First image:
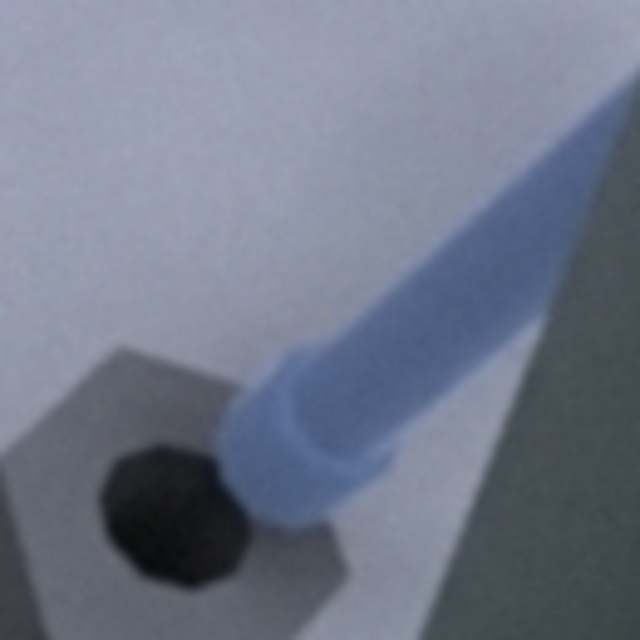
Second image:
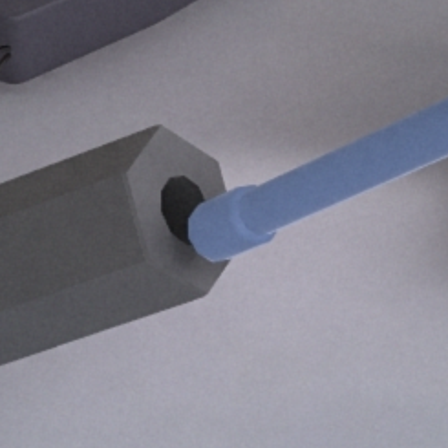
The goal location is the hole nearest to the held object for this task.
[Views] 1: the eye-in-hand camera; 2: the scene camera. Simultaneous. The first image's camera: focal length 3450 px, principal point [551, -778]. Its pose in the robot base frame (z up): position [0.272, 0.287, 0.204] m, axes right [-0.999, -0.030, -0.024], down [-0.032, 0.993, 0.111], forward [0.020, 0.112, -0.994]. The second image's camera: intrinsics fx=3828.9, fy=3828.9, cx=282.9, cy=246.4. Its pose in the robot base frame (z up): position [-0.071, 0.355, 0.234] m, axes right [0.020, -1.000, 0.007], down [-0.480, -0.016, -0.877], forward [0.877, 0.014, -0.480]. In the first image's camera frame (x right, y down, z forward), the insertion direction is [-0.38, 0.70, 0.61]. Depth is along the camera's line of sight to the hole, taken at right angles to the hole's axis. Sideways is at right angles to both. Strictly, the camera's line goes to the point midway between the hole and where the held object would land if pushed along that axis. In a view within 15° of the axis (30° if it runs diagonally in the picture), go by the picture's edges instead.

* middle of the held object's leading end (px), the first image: [277, 462]
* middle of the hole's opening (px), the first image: [175, 516]
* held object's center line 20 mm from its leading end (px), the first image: [443, 321]
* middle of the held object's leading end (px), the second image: [209, 234]
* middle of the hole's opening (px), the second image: [184, 209]
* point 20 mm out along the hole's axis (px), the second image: [329, 157]
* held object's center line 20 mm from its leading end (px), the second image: [335, 172]
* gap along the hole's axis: 0.0039 m
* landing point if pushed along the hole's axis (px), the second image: [182, 244]
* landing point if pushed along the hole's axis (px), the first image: [252, 499]
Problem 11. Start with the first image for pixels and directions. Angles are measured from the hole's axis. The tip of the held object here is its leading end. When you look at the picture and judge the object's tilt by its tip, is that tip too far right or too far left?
The tip is too far left.
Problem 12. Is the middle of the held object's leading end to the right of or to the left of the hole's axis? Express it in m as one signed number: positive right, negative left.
0.0027
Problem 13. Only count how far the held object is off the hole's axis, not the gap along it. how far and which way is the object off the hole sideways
2.7 mm right
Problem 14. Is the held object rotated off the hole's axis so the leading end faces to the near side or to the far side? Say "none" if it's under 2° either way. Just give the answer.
far side
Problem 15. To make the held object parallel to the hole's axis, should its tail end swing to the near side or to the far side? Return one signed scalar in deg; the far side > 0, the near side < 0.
6
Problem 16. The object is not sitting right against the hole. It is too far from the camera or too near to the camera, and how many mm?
Too far from the camera, by 3.3 mm.
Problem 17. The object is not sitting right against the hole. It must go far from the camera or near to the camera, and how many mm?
Near to the camera, by 3.3 mm.
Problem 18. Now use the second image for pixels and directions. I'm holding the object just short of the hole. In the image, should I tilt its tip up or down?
Up
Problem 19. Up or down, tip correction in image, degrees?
Up 5°
